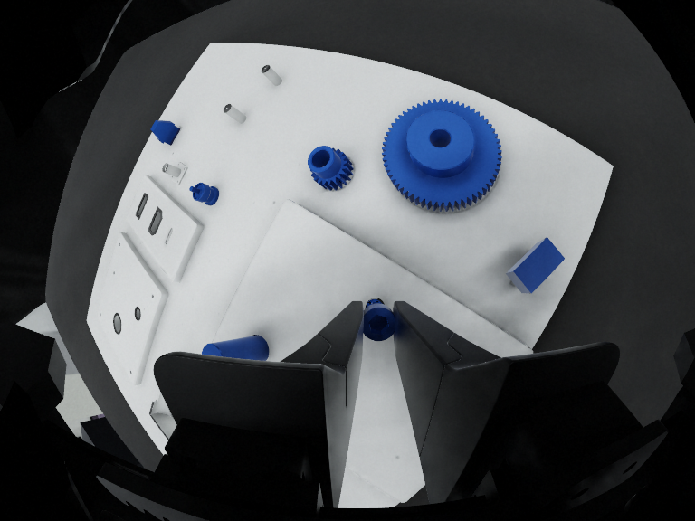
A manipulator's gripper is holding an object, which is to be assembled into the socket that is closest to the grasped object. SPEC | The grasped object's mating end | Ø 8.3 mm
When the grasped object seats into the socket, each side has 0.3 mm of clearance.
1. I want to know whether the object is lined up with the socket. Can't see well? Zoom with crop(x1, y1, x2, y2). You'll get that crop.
crop(310, 240, 410, 340)
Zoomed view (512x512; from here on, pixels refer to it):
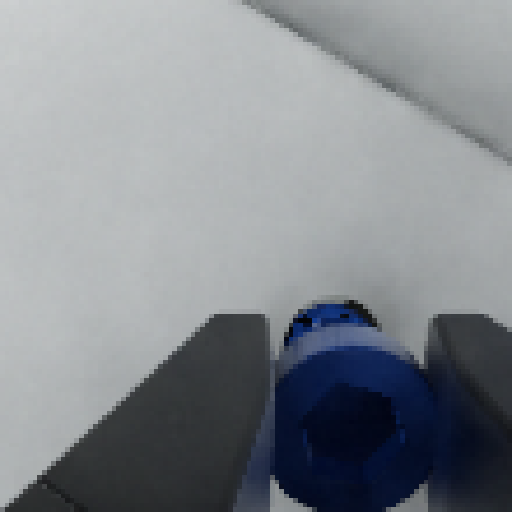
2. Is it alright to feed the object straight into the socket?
Not yet. Tilt the object's back end 13 deg toward the top of the picture and 17 deg away from the viewer, pivoting on its leading end. Then slide it straight in.
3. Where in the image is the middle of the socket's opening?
(333, 345)
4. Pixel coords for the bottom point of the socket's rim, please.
(342, 394)
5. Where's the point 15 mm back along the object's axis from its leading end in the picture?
(340, 387)
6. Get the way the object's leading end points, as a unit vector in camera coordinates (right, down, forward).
[0.03, -0.06, 1.00]
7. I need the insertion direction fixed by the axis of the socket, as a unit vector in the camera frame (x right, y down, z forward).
[0.35, 0.11, 0.93]
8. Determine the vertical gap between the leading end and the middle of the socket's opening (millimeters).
3.6
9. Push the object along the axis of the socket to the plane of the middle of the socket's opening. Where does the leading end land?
(338, 345)
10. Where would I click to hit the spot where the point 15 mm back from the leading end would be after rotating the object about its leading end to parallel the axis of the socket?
(278, 355)
